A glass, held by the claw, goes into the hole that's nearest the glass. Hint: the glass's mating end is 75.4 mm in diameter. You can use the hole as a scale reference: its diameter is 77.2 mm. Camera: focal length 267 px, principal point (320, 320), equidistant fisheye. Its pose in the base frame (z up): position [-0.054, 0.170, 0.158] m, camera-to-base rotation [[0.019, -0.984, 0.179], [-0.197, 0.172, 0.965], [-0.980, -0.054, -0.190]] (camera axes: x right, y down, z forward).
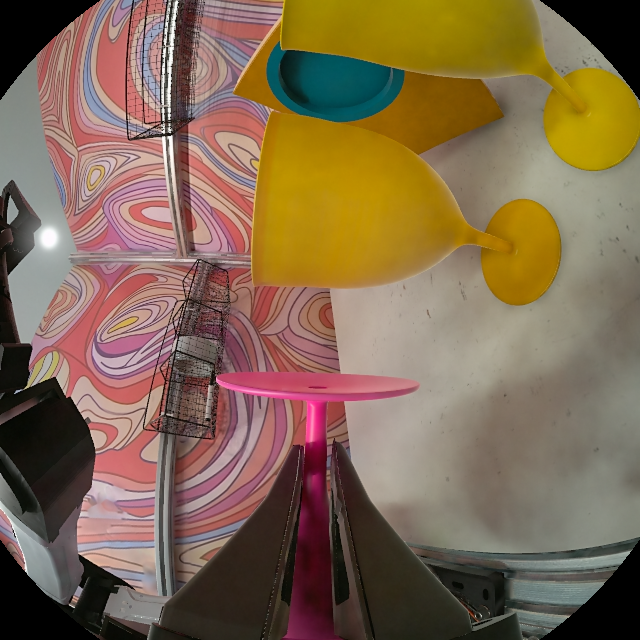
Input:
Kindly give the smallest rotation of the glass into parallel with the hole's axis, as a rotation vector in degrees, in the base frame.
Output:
[0, 0, -1]

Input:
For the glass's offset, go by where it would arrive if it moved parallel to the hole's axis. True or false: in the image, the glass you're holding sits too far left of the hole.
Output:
True

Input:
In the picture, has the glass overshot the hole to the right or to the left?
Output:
It has overshot to the left.

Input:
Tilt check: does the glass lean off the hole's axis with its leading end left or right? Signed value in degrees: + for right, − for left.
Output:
0

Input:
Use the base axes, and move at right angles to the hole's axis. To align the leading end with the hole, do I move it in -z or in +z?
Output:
-z

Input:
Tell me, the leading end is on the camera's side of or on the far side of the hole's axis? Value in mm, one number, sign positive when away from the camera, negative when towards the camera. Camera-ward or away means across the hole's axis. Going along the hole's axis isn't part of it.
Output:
-7.0

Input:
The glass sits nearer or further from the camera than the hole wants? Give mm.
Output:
Nearer, 7.0 mm.

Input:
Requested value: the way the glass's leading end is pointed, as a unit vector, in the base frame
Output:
[1.00, -0.05, 0.00]

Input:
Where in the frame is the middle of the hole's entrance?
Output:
(335, 76)

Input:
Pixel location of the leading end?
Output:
(318, 378)

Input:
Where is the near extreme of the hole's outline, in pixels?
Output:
(336, 30)

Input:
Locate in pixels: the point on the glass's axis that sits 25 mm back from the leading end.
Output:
(316, 441)

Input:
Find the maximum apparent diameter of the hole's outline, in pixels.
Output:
115

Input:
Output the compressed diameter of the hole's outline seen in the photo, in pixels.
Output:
84

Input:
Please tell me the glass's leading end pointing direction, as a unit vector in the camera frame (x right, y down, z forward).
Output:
[0.03, -0.99, 0.13]

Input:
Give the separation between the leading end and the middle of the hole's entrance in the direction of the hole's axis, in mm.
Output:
187.8

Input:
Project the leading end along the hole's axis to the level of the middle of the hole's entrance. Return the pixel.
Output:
(328, 68)

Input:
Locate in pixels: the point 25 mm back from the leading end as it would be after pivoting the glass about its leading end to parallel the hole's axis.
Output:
(316, 441)
